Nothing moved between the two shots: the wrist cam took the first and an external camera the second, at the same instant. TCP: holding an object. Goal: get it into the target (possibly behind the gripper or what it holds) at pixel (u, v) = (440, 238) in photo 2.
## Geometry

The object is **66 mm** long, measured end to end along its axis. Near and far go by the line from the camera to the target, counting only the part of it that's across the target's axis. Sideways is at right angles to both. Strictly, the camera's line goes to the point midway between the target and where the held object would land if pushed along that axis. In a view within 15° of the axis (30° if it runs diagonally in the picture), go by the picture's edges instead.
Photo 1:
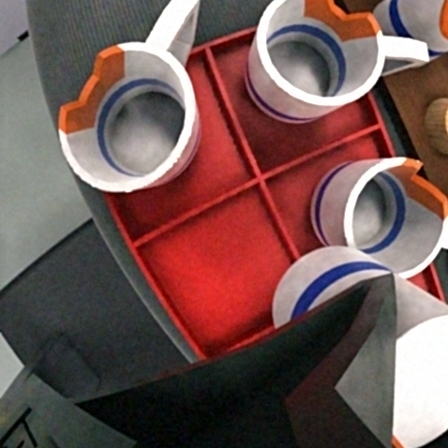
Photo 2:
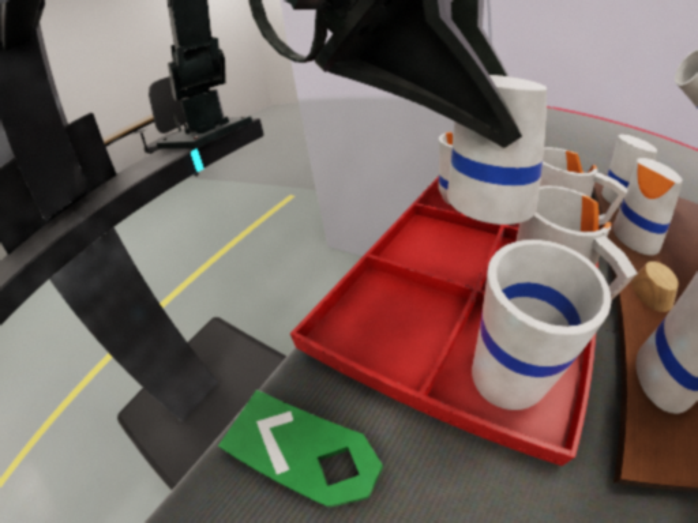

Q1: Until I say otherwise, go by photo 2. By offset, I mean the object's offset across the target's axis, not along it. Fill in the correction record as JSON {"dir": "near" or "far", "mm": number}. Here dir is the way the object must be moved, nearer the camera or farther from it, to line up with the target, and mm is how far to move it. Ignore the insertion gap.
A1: {"dir": "far", "mm": 26.6}
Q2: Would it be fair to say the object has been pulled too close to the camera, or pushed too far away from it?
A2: pulled
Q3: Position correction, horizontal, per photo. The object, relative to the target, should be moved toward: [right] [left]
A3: Left
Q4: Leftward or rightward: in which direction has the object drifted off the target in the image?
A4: Rightward
